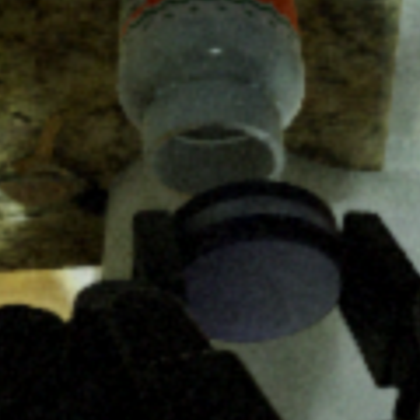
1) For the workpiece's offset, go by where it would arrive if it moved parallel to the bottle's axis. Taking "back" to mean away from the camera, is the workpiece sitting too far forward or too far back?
too far forward
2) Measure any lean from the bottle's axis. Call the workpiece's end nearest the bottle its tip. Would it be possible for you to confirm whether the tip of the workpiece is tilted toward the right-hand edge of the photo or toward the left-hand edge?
It is tilted toward the left-hand edge.
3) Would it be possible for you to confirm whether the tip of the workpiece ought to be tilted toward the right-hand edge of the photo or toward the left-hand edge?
It ought to be tilted toward the right-hand edge.
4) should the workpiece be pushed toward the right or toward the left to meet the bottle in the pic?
toward the left
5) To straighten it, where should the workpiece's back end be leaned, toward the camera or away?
It should be leaned away from the camera.
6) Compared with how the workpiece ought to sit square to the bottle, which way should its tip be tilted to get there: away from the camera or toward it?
Toward it
